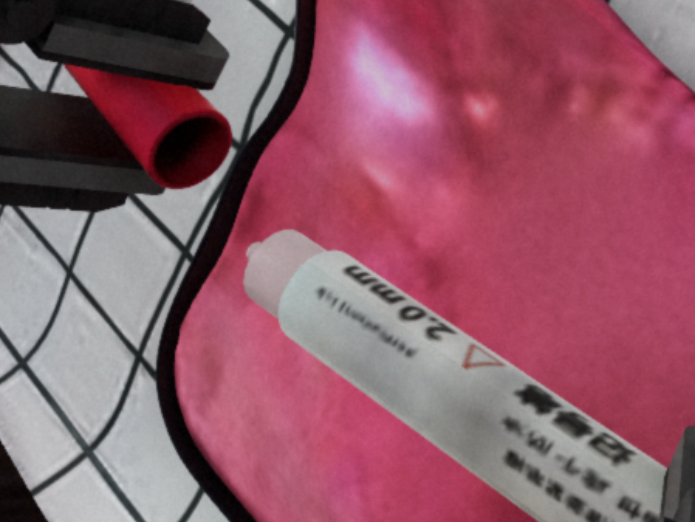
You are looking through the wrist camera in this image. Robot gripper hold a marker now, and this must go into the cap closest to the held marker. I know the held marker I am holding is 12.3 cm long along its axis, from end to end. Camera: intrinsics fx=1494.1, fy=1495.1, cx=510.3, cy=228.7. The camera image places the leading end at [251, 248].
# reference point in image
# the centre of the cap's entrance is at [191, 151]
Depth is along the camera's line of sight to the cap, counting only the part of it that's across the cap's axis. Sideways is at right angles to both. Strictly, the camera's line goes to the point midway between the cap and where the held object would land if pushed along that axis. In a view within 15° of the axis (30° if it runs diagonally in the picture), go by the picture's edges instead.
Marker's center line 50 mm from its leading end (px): [481, 410]

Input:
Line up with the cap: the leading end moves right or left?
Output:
Right

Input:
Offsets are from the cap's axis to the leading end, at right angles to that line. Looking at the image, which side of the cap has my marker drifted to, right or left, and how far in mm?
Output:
Left, 3.2 mm
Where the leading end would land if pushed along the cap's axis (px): [151, 135]

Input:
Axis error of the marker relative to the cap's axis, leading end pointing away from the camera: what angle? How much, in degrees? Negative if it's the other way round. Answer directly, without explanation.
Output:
1

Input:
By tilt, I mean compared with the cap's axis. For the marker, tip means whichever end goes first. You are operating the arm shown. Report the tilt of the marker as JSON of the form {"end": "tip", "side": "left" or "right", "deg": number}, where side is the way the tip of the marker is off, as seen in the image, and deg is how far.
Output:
{"end": "tip", "side": "left", "deg": 10}

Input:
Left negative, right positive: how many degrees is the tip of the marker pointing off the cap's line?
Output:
-10°

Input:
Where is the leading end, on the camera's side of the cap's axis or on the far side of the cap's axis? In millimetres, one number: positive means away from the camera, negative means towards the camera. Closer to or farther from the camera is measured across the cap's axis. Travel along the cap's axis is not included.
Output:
-8.7
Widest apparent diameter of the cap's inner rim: 81 px
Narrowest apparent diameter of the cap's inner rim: 57 px
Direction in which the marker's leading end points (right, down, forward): [-0.72, -0.44, 0.53]
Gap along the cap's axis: 32.6 mm
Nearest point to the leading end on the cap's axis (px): [290, 261]
